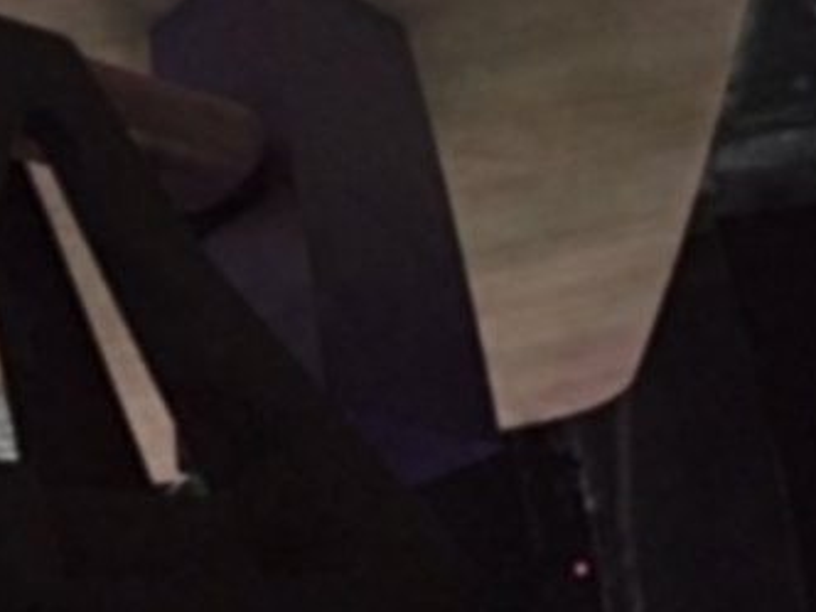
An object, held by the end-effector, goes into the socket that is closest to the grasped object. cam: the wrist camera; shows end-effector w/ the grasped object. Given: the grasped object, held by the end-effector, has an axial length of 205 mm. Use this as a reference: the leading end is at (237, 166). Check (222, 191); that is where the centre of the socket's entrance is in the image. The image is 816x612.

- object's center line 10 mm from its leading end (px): (179, 147)
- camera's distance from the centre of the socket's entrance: 15.9 cm
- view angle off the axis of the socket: 53 degrees
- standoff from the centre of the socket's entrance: 2 mm
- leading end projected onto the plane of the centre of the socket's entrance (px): (246, 170)
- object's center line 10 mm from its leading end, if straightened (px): (184, 142)
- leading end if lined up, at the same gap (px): (213, 187)
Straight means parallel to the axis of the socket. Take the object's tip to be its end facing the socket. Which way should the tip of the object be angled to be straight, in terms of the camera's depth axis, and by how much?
Away from the camera, 4°
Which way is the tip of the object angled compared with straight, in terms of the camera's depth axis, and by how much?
Toward the camera, 4°
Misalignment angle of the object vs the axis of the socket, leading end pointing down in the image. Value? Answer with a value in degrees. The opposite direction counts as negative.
-5
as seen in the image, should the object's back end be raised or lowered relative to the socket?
it should be raised.
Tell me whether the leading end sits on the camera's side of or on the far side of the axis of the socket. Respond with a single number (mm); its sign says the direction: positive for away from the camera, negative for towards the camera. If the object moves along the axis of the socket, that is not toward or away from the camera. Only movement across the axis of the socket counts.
-3
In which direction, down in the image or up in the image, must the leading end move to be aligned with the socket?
down
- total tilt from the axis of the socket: 6 degrees
